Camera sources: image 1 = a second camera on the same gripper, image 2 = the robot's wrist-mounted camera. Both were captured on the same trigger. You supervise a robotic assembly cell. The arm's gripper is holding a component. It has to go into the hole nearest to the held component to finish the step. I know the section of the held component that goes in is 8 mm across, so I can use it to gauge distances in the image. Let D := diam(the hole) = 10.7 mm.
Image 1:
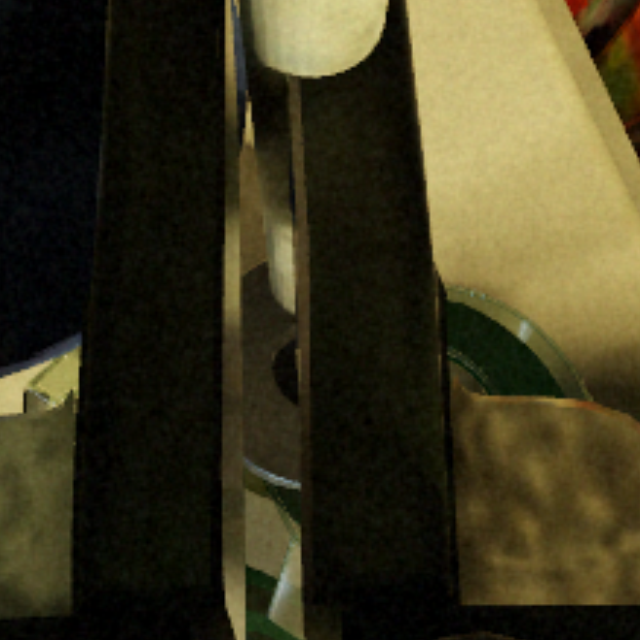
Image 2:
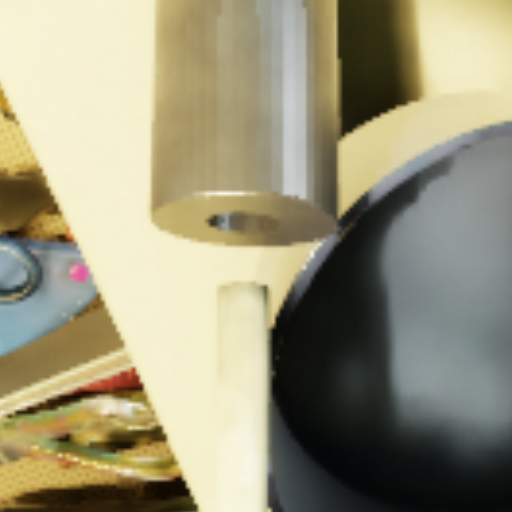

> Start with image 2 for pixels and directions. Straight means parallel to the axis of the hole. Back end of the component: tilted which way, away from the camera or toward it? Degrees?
Away from the camera, 2.3°
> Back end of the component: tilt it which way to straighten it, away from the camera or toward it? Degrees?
Toward the camera, 2.3°
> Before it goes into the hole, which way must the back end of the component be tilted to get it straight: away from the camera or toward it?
The back end must be tilted 2.3° toward the camera.
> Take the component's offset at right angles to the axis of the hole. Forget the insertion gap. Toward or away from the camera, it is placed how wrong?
Too far away from the camera
